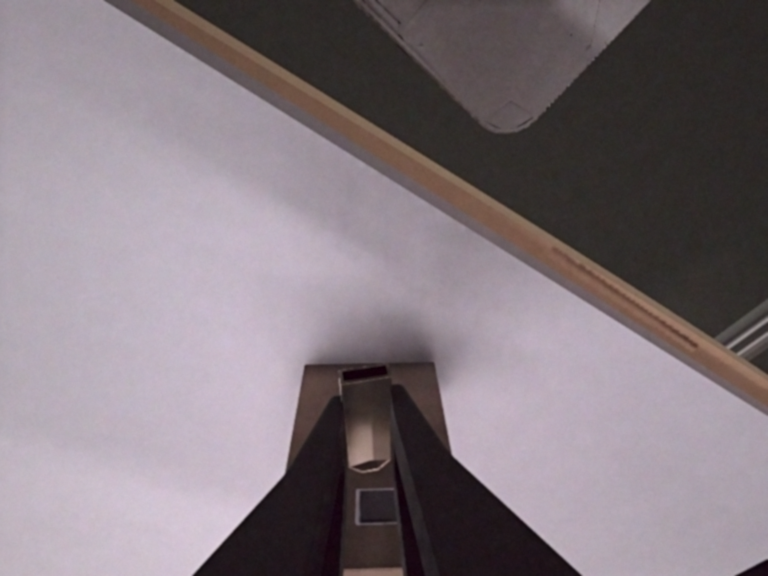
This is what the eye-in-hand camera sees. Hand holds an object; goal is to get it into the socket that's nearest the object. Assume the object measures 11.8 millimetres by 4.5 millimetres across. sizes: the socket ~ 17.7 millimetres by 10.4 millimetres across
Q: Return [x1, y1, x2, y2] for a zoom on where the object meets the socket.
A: [240, 340, 470, 570]
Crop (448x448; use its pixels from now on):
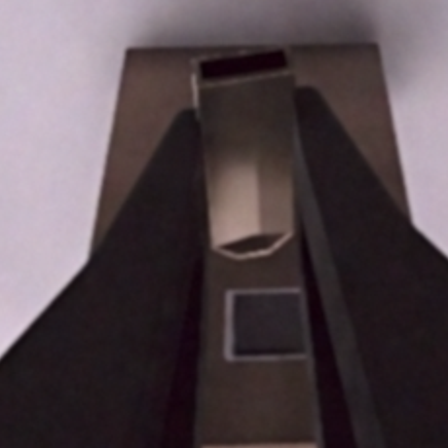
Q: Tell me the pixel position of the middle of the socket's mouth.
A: (288, 322)
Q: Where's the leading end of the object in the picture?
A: (251, 242)
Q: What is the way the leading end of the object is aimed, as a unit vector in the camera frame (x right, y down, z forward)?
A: [0.01, 0.80, 0.60]
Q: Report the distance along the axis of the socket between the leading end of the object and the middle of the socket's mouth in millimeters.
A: 19.6 mm
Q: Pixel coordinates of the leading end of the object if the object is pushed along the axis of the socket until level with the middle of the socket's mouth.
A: (253, 323)
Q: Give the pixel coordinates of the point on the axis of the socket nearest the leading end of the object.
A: (289, 242)
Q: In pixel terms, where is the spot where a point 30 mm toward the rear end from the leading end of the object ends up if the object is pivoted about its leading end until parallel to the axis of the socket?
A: (247, 89)
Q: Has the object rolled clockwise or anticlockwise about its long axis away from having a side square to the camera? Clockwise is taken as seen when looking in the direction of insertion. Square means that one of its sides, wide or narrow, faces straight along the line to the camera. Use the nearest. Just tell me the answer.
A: Anticlockwise
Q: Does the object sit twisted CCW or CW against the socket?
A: It sits twisted 9° CCW.
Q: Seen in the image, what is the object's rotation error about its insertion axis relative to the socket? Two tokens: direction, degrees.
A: anticlockwise 9
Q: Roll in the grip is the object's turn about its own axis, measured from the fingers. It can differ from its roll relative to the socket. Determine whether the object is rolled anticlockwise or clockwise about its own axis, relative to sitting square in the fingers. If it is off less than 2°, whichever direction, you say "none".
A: Anticlockwise
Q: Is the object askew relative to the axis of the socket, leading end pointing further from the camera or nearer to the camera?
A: Further
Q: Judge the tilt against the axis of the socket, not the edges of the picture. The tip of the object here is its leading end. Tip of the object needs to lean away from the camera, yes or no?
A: No
